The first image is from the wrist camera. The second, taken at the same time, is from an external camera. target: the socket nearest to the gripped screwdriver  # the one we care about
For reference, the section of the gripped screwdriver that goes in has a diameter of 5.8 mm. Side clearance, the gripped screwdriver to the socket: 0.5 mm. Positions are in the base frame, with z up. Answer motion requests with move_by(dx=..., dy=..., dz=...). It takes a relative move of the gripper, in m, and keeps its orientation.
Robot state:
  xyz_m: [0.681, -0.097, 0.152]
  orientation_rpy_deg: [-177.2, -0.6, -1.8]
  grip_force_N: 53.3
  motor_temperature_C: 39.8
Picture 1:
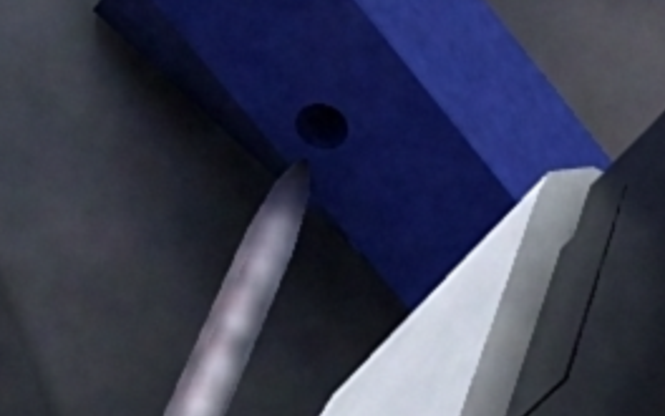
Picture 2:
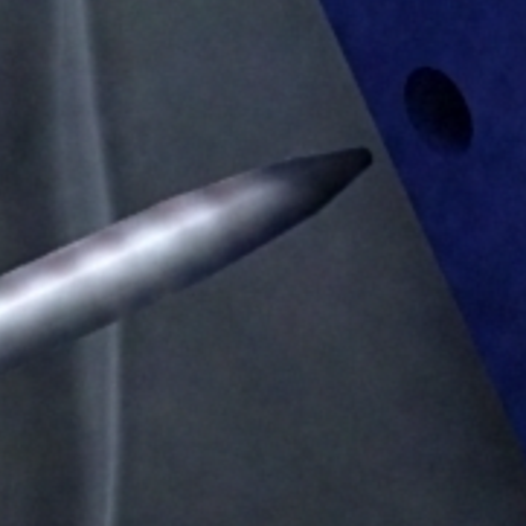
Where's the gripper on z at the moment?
0.152 m
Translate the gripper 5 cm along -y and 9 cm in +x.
move_by(dx=0.090, dy=-0.050, dz=0.000)
